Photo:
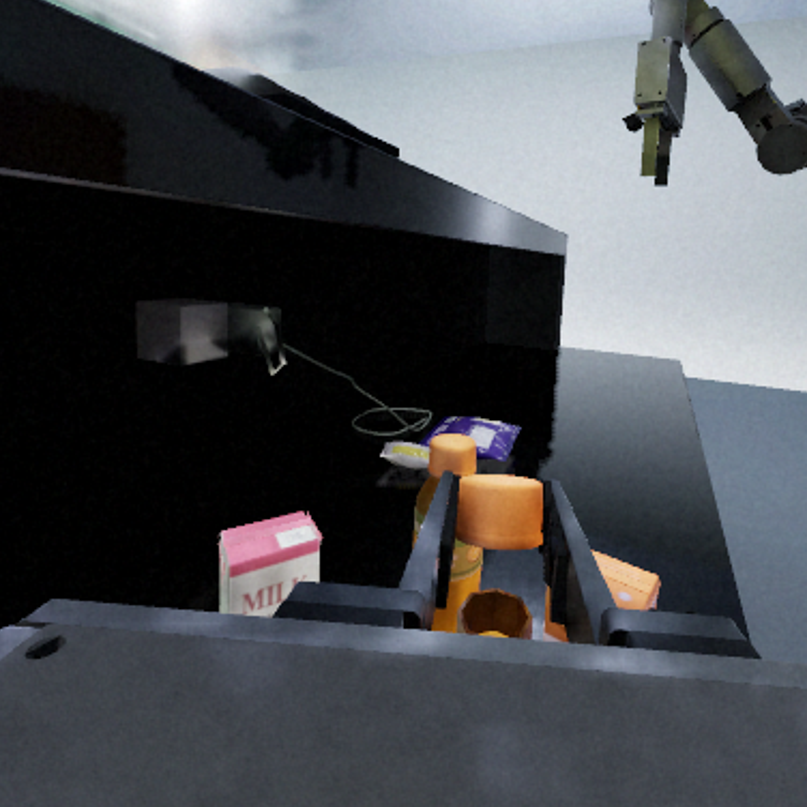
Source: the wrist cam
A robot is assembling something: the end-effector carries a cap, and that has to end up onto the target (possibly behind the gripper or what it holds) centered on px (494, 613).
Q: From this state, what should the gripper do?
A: Swing the cap's top 18° nearer to the camera, pivoting on its bottom. Shift the cap 7 mm nearer to the camera. Then guide it straight on.
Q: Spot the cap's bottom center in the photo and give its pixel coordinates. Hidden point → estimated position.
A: (498, 537)
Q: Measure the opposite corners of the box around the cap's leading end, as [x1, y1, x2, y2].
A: [454, 526, 543, 550]
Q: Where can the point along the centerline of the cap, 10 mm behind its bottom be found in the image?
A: (499, 506)
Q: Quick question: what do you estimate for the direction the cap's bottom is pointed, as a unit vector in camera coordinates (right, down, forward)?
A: [-0.05, 0.98, -0.21]
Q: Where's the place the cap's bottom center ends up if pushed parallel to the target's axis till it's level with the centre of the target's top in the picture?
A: (494, 599)
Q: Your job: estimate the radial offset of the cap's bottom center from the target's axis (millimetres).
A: 7 mm
